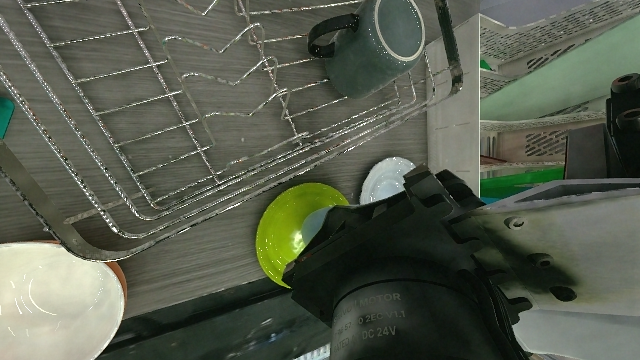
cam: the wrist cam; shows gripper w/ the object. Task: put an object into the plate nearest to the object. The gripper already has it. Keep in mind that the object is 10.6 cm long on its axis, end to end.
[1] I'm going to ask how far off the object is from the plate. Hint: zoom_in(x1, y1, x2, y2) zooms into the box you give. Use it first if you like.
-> zoom_in(230, 130, 430, 330)
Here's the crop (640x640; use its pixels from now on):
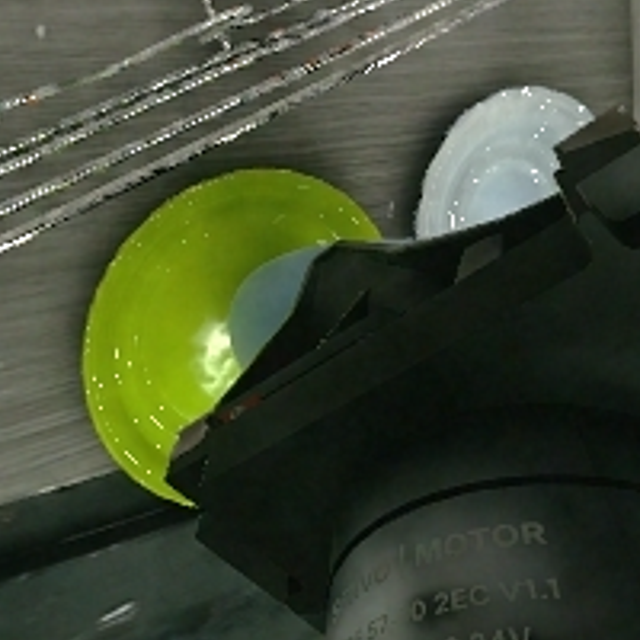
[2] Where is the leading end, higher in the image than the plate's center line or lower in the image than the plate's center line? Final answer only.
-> higher
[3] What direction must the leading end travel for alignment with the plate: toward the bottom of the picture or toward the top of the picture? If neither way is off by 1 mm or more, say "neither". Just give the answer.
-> down
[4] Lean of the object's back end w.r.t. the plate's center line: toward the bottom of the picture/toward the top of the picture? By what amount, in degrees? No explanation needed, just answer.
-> up, 7 degrees
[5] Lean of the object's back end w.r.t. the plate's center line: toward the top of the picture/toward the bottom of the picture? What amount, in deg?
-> up, 7 degrees
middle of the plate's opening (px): (260, 339)
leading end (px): (282, 319)
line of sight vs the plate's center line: 29 degrees
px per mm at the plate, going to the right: 2.1
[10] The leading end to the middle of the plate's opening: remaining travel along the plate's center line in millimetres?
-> Can't tell exactly at this size: roughly 0 to 23 mm. A closer look would settle it.
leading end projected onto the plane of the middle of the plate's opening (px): (276, 315)
